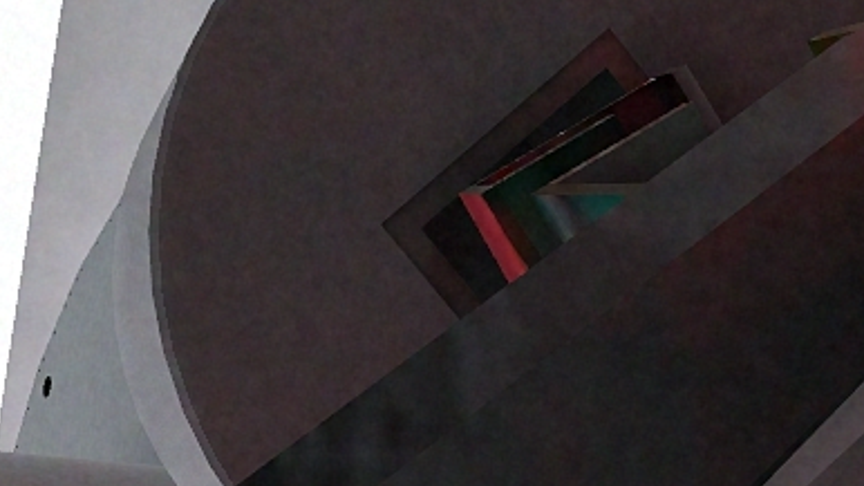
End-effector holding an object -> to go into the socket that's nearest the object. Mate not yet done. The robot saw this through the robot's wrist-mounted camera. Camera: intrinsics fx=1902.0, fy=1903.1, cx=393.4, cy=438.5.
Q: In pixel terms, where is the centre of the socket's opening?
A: (593, 244)
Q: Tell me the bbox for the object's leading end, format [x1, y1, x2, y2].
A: [458, 68, 784, 405]
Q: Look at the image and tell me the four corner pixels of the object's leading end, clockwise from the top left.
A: (458, 193), (670, 68), (784, 281), (578, 405)
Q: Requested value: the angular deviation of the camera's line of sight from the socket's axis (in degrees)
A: 19 degrees
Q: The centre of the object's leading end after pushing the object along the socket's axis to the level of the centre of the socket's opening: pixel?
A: (609, 242)
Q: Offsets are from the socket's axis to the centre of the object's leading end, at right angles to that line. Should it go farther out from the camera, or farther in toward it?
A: Farther in toward the camera, 2 mm.
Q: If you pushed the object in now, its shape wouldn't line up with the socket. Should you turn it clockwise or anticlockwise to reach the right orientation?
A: Turn it anticlockwise.
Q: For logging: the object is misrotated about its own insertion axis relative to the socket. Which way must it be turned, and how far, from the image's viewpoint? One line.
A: counterclockwise 10 degrees
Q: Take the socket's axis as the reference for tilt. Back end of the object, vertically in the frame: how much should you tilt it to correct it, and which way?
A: 5°, up
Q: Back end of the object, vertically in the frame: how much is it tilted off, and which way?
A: 5°, down
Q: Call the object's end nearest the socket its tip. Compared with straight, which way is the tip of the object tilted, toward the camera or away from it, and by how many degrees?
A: Away from the camera, 7°
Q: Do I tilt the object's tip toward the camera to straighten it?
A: Yes.
